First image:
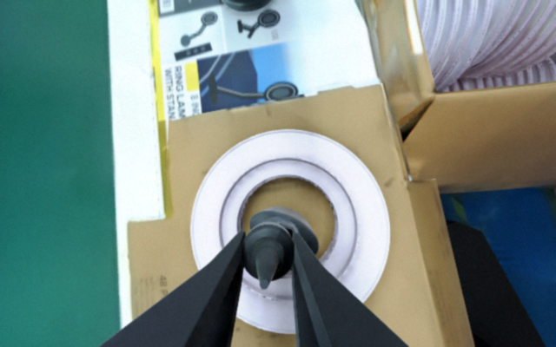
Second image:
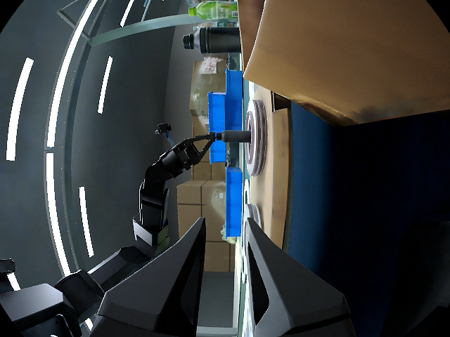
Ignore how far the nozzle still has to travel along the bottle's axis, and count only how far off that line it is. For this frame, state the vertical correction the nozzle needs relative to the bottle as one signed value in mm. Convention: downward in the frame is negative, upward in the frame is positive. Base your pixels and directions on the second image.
+1.5 mm

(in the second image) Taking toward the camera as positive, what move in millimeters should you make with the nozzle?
6.7 mm

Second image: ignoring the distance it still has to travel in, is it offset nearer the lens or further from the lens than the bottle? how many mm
further from the lens, 6.7 mm

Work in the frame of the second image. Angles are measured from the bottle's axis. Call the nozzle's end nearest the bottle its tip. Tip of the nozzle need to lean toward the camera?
Yes

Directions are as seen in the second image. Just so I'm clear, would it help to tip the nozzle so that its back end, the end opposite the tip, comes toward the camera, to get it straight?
No

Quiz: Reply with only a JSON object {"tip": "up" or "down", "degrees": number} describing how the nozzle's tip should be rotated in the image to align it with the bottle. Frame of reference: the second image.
{"tip": "up", "degrees": 2}

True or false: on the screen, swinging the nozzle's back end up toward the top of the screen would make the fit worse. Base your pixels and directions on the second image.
True
